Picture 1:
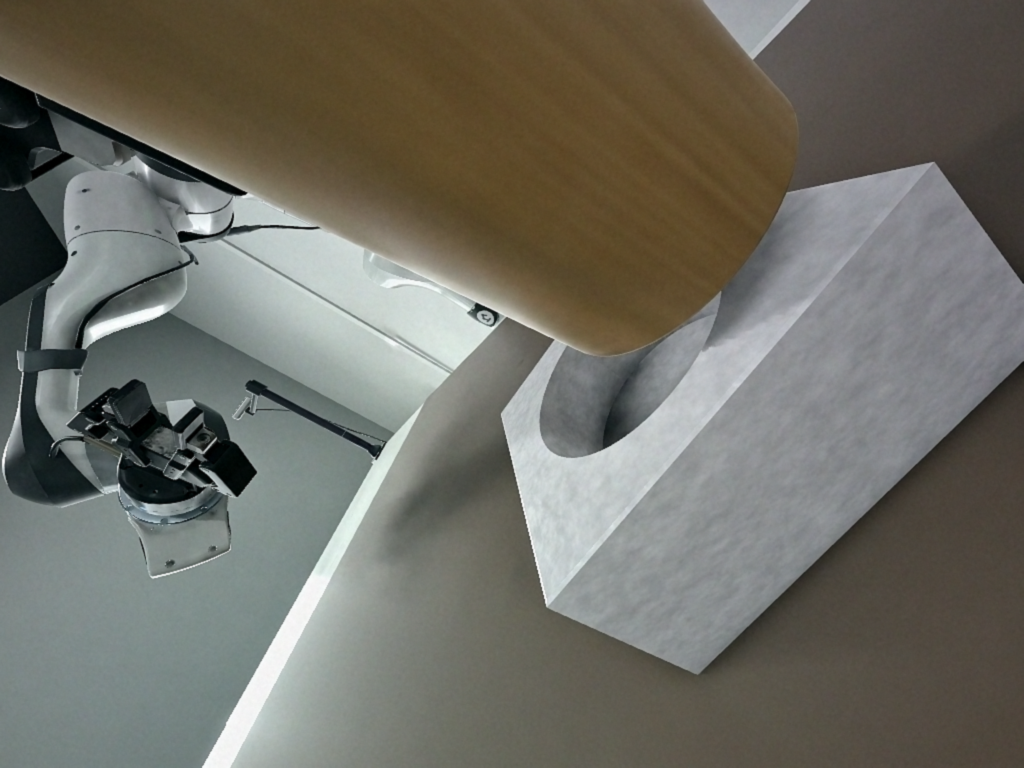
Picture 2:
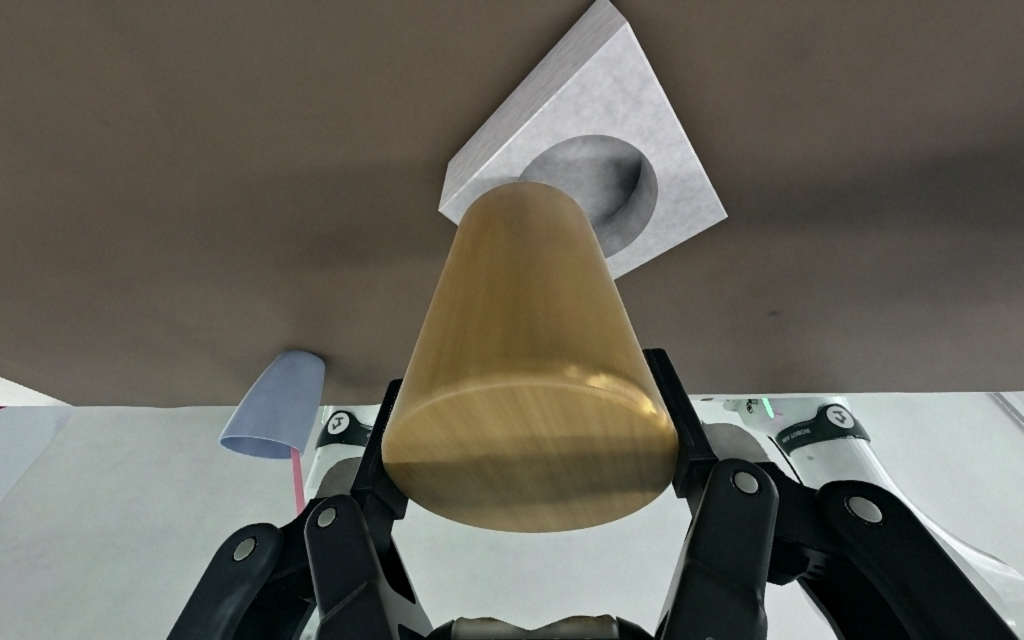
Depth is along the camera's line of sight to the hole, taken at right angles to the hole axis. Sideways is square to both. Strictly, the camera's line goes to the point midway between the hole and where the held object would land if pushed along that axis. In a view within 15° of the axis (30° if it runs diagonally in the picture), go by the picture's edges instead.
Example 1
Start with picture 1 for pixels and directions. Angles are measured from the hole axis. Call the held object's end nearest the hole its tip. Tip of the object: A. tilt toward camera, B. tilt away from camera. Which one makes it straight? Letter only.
A

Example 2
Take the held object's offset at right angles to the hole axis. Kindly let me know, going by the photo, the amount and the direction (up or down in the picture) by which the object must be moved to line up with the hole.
Down, 35.2 mm

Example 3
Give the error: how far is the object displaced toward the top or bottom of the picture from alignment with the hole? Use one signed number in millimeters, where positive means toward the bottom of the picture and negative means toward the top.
-35.2 mm

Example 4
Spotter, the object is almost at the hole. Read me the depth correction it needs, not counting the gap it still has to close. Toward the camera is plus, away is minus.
-8.6 mm

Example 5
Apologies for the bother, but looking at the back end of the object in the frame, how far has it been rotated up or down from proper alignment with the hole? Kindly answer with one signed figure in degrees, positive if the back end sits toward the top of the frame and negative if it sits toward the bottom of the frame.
-6°

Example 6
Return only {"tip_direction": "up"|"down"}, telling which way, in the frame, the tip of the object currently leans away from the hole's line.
{"tip_direction": "up"}
